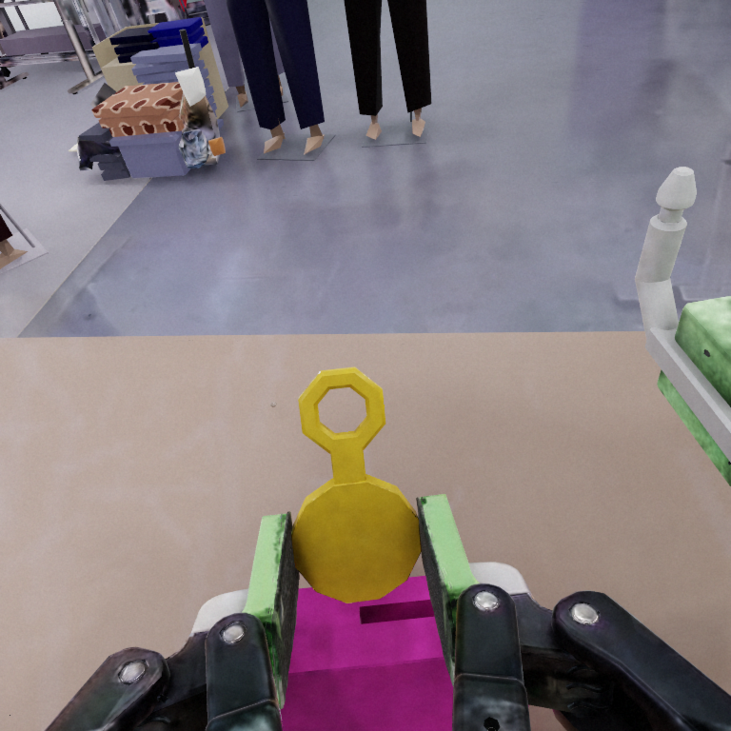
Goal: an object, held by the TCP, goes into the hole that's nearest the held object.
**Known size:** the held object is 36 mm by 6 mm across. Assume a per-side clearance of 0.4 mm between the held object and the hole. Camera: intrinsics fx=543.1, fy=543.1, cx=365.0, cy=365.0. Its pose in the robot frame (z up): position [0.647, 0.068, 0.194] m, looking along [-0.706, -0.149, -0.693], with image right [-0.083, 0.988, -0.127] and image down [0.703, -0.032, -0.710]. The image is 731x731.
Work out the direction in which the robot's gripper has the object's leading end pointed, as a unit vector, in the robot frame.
[0.56, 0.04, -0.83]
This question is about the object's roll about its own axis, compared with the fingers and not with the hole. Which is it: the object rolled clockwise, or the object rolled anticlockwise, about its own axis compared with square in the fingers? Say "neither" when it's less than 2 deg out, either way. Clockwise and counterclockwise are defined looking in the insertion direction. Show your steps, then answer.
Across its leading end, its midline runs from [337, 599] to [388, 592]
Square in the fingers, that would run from [337, 598] to [388, 592]
So it's rolled about 1° anticlockwise
=> neither
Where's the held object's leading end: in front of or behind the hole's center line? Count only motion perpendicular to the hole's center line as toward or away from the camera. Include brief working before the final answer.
Leading end at [362, 595], hole at [420, 609]
Gap along the axis ≈ 7.9 mm
Pushed straight in, it lands at [365, 616]
Its miss has a component of 3.6 px toward the viewer
Scale that way ≈ 2.6 px/mm
Offset = 3.6 / 2.6 = 1.4 mm
=> In front
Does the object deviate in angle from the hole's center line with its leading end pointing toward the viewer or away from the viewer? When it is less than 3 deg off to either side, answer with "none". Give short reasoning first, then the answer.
Leading end at [362, 595]
50 mm back along its center line: [344, 431]
If it were straight, that would be at [346, 444]
The difference has a component of 15.7 px away from the viewer
At about 1.75 px/mm, that's 15.7 / 1.75 = 9.0 mm
Its rear end leans asin(9.0 / 50) = 10° that way, so its leading end points toward the viewer
=> Toward
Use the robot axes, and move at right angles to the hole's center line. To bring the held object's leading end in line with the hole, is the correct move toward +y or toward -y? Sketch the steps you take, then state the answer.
Move to the right ≈ 16.7 mm, along [-0.13, 0.99, -0.06]
Move away from the viewer ≈ 1.4 mm, along [-0.90, -0.15, -0.40]
y: 16.7 × 0.99 + 1.4 × -0.15 = 16.3 mm
=> +y
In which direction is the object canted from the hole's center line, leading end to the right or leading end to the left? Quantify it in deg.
1 deg right
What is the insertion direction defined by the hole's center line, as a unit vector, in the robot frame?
[0.41, 0.00, -0.91]
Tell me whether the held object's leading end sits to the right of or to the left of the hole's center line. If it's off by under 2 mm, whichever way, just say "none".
Left
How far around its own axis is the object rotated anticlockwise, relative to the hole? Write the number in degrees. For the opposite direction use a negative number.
2
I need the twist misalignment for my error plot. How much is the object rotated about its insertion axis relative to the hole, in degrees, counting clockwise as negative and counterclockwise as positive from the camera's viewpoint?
2°
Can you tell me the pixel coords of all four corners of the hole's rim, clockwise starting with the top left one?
[359, 606], [478, 594], [484, 611], [360, 624]
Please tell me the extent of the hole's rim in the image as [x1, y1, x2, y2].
[359, 594, 484, 624]
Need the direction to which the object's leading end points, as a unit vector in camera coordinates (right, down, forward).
[0.10, 0.98, 0.17]
